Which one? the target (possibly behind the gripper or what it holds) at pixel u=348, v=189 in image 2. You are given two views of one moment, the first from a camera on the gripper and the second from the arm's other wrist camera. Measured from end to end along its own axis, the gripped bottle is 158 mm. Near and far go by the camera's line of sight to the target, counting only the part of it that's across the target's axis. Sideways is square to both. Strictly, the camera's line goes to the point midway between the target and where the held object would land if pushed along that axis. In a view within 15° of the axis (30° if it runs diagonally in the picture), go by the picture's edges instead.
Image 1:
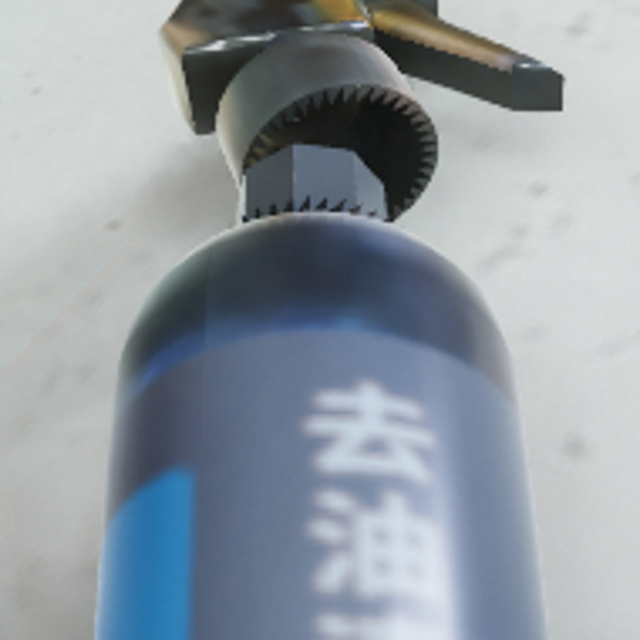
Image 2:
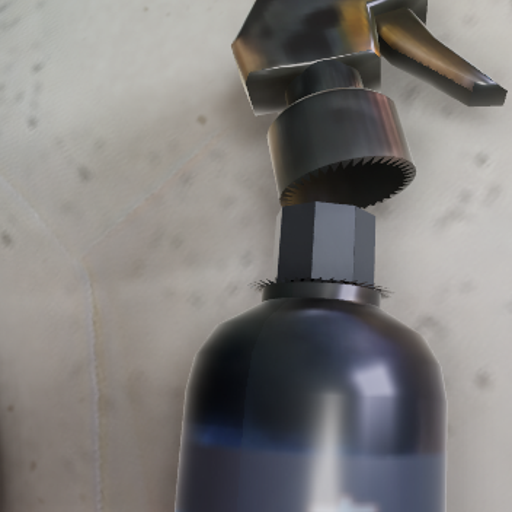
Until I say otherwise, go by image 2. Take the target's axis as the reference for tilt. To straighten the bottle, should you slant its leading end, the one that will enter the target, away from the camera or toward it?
away
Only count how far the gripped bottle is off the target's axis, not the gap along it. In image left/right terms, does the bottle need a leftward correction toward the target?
No
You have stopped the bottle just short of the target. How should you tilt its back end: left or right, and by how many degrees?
Right, 15.0°
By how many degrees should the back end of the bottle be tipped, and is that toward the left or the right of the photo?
15.0°, toward the right.
